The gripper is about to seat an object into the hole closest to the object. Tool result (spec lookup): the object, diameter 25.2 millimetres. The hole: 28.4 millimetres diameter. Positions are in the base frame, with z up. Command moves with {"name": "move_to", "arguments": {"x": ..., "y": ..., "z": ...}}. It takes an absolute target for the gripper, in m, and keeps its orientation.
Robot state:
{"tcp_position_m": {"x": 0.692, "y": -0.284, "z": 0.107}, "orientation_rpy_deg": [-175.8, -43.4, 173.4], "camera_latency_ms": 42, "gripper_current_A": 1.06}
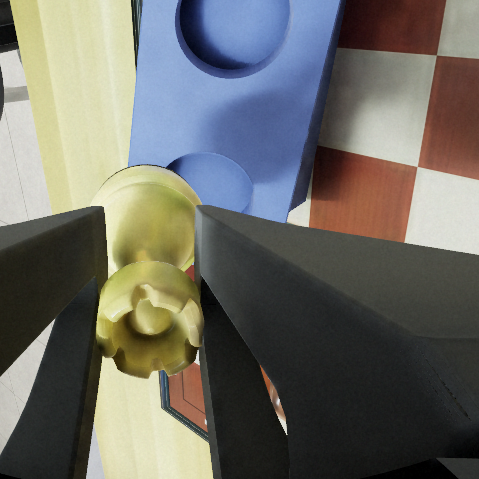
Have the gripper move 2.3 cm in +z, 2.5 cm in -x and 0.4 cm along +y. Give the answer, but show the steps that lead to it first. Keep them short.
Now at {"x": 0.692, "y": -0.284, "z": 0.107}
Move by {"x": -0.025, "y": 0.004, "z": 0.023}
x: 0.692 - 0.025 = 0.667
y: -0.284 + 0.004 = -0.280
z: 0.107 + 0.023 = 0.130
Final answer: {"name": "move_to", "arguments": {"x": 0.667, "y": -0.280, "z": 0.130}}

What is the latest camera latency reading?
42 ms
